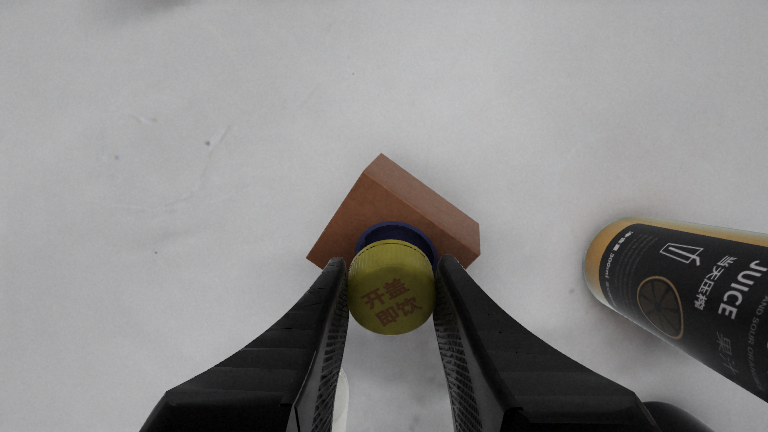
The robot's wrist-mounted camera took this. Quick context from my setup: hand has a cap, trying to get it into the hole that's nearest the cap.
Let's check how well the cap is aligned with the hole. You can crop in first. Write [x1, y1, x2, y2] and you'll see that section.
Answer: [350, 170, 520, 340]
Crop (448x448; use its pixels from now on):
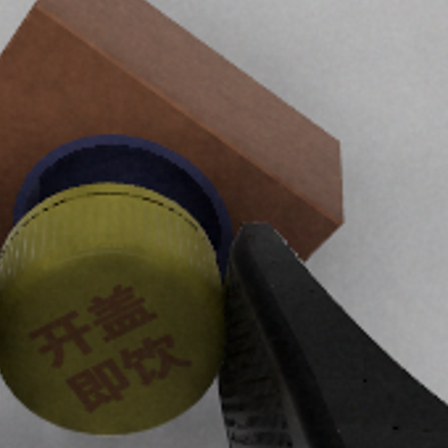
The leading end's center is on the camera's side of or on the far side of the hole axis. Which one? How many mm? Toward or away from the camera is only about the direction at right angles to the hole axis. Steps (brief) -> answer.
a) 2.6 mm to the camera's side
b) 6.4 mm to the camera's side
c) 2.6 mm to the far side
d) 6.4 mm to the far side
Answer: Leading end at (107, 279), hole at (120, 236)
Gap along the axis ≈ 15.5 mm
Pushed straight in, it lands at (128, 224)
Its miss has a component of 14.0 px towards the camera
Scale that way ≈ 5.46 px/mm
Offset = 14.0 / 5.46 = 2.6 mm
Final answer: a
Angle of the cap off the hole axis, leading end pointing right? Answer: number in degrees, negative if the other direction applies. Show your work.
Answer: Leading end at (107, 279)
10 mm back along its center line: (108, 322)
If it were straight, that would be at (91, 322)
The difference has a component of 16.2 px right
At about 7.73 px/mm, that's 16.2 / 7.73 = 2.1 mm
Its back end leans asin(2.1 / 10) = 12° that way, so its leading end points left
Final answer: -12
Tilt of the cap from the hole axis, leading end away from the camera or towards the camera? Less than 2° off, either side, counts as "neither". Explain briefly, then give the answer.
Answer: Leading end at (107, 279)
10 mm back along its center line: (108, 322)
If it were straight, that would be at (91, 322)
The difference has a component of 4.3 px towards the camera
At about 6.18 px/mm, that's 4.3 / 6.18 = 0.7 mm
Its back end leans asin(0.7 / 10) = 4° that way, so its leading end points away from the camera
Final answer: Away
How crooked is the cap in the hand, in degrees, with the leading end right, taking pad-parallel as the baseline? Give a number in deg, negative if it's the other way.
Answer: 0
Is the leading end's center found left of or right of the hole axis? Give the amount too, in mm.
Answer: Right, 0.4 mm
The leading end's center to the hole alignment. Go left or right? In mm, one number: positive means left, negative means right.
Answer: +0.4
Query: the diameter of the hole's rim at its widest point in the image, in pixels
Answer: 203 px
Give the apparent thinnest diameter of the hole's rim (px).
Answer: 171 px
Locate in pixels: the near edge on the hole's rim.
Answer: (152, 152)
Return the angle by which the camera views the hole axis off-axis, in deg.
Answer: 33°
